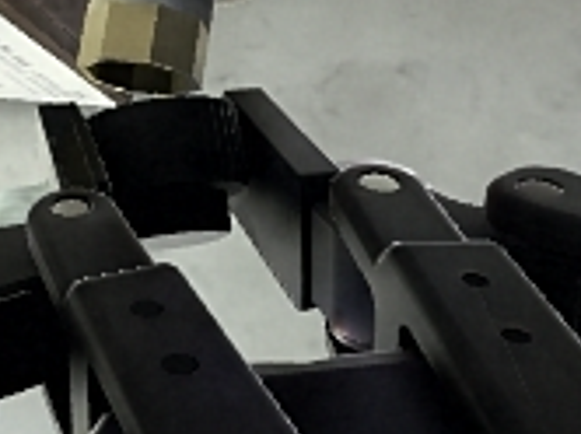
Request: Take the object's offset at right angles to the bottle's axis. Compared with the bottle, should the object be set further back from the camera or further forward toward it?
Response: Further back
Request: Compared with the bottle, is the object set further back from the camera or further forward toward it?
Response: Further forward
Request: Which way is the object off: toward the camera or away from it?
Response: Toward the camera, 4 mm.
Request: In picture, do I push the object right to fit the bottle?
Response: No
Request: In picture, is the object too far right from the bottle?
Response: Yes
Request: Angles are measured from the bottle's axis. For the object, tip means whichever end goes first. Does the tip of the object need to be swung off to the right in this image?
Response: Yes.
